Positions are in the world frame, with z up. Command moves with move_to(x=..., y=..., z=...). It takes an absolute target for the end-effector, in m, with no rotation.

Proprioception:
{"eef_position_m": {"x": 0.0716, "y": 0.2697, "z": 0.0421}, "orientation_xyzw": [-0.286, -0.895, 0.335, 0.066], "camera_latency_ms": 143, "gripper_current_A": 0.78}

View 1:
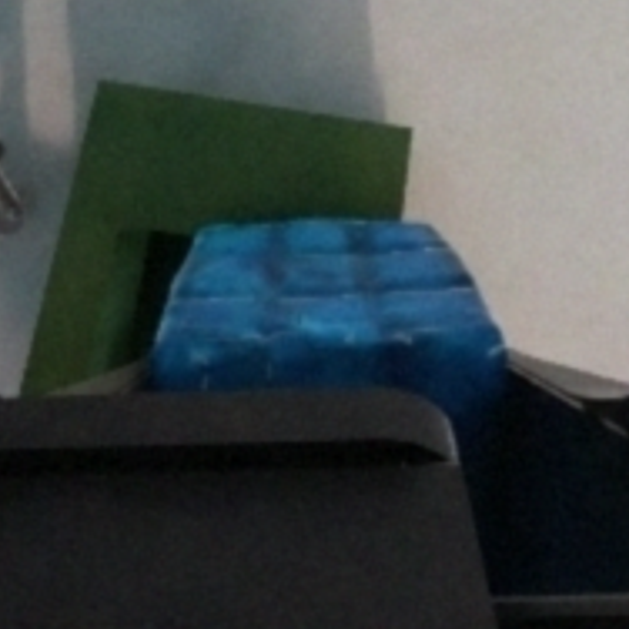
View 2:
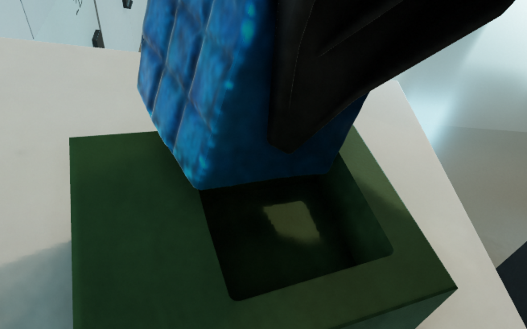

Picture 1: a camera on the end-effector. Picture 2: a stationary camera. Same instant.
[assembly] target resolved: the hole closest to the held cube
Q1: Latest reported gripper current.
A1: 0.78 A
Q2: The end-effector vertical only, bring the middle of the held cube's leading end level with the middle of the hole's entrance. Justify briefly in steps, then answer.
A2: Now at {"x": 0.0716, "y": 0.2697, "z": 0.0421}
Move by {"x": 0.0000, "y": 0.0000, "z": -0.0109}
x: 0.0716 + 0.0000 = 0.0716
y: 0.2697 + 0.0000 = 0.2697
z: 0.0421 - 0.0109 = 0.0312
Answer: move_to(x=0.0716, y=0.2697, z=0.0312)
